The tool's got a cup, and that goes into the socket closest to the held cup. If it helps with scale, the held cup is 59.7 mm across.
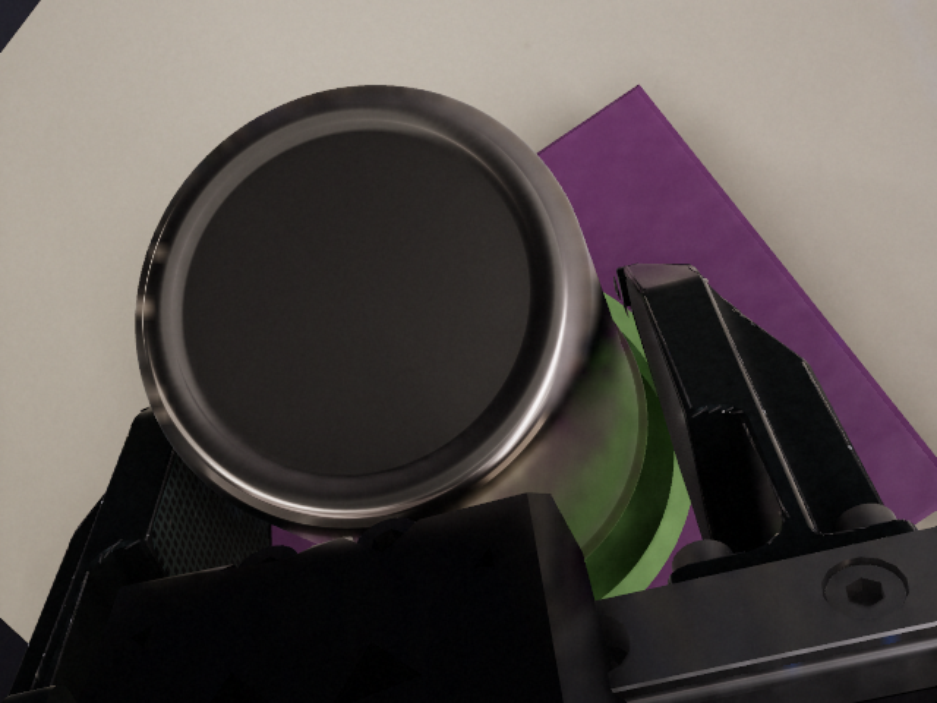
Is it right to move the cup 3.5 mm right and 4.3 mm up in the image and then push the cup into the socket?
No. That move goes the wrong way. Swing the cup's back end 3° left, pivoting on its leading end. Shift the cup 3.5 mm right and 4.3 mm down in the image. Then slide it straight in.

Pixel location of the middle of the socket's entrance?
(495, 452)

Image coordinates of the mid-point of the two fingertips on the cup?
(431, 342)

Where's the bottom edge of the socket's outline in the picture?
(497, 633)

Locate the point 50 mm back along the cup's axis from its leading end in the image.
(408, 356)

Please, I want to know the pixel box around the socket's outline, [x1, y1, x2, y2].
[328, 287, 673, 633]

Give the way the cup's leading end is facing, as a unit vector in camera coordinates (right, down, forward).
[0.16, 0.23, 0.96]

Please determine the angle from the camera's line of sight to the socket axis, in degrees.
14°

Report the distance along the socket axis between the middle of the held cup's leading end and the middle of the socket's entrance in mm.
Unclear when looking along the axis: probably 0 to 15 mm. A side view would help.

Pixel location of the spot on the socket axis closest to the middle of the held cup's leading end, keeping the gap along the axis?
(489, 446)

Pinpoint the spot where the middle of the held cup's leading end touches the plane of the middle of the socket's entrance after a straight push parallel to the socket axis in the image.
(476, 428)

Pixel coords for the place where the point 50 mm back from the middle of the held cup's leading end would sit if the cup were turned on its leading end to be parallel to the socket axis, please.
(389, 345)
